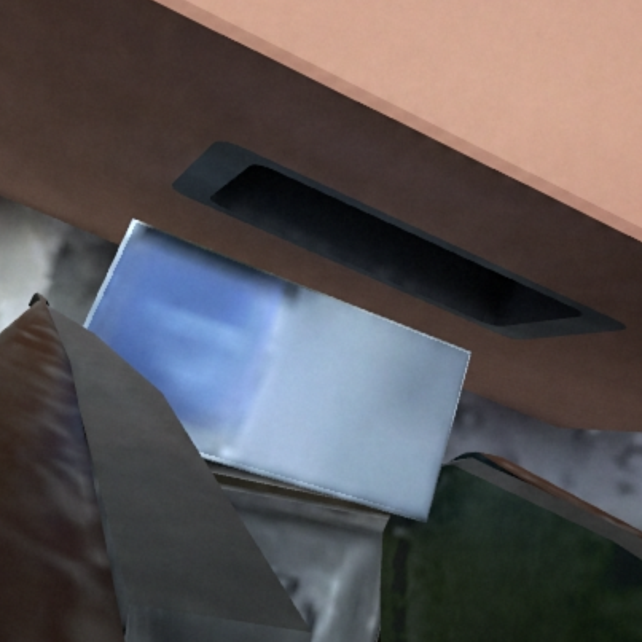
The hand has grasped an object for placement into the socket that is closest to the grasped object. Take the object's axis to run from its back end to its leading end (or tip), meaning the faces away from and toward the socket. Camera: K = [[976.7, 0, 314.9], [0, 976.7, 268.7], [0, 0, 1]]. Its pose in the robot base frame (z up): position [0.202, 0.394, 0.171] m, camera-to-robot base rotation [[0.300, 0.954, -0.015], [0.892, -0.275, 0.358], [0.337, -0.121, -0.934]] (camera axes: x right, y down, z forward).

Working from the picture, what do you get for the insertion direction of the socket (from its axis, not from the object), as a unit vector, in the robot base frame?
[-0.78, 0.63, 0.00]
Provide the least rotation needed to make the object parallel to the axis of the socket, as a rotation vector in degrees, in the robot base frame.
[-1, -1, 0]
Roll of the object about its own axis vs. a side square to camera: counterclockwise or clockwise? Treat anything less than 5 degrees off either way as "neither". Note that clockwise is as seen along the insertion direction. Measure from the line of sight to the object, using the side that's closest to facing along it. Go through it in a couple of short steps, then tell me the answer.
Across its leading end, its midline runs from (126, 231) to (444, 355)
Square to the camera, that would run from (127, 237) to (453, 353)
So it's rolled about 10° clockwise
So: clockwise
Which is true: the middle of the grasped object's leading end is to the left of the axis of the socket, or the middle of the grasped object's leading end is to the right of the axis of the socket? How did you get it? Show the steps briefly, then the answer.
Leading end at (290, 295), socket at (391, 255)
Gap along the axis ≈ 6.6 mm
Pushed straight in, it lands at (316, 223)
Its miss has a component of 80.8 px left
Scale that way ≈ 11.69 px/mm
Offset = 80.8 / 11.69 = 6.9 mm
So: left
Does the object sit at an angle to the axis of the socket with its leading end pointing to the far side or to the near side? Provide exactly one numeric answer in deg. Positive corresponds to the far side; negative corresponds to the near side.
-1
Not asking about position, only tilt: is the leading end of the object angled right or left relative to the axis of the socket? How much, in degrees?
0 degrees
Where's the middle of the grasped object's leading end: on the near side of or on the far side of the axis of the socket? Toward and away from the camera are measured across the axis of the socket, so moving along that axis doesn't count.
near side
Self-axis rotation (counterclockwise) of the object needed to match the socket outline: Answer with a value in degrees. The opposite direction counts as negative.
-5
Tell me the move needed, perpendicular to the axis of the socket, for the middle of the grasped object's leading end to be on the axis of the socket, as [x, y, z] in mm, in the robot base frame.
[4.5, 5.6, 0.3]
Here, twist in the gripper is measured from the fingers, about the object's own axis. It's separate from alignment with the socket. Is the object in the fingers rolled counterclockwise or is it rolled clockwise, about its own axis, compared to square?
counterclockwise
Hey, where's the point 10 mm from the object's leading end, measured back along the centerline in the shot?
(250, 410)
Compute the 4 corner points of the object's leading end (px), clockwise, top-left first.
(133, 214), (477, 350), (416, 359), (121, 245)
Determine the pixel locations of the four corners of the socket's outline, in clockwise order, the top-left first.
(206, 200), (255, 161), (590, 315), (494, 327)
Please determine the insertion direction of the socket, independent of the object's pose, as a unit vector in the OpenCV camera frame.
[0.33, -0.92, 0.24]
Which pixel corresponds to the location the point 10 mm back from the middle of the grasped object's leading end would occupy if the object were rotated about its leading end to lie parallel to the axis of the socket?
(249, 409)
